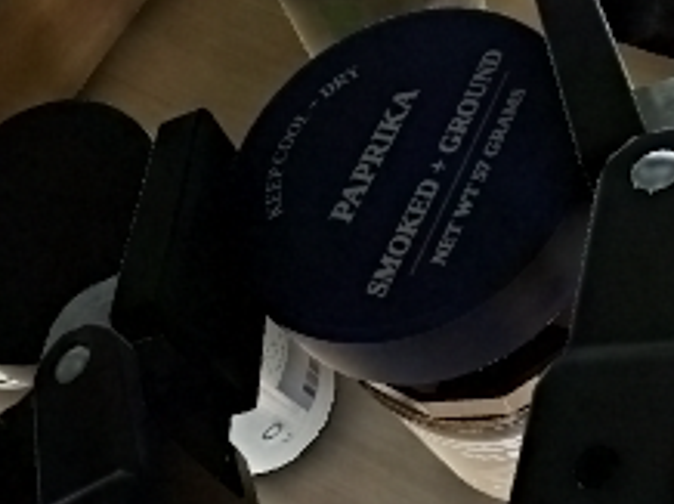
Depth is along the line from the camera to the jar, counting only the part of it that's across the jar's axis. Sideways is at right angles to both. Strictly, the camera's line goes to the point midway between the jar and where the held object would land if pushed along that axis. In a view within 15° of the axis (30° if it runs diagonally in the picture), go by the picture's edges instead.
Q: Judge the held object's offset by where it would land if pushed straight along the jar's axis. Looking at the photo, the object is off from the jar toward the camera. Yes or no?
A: No
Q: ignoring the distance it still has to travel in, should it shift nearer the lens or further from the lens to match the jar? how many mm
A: nearer the lens, 1.9 mm
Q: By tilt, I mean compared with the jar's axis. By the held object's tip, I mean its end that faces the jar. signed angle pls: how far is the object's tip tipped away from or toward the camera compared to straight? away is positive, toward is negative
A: -11°
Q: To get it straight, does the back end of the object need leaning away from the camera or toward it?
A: Toward the camera
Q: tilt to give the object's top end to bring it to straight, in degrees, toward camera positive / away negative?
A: +11°
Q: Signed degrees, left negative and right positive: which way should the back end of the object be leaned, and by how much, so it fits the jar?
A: +7°
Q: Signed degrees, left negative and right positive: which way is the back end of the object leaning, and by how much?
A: -7°
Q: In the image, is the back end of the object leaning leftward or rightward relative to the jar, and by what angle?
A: Leftward, 7°
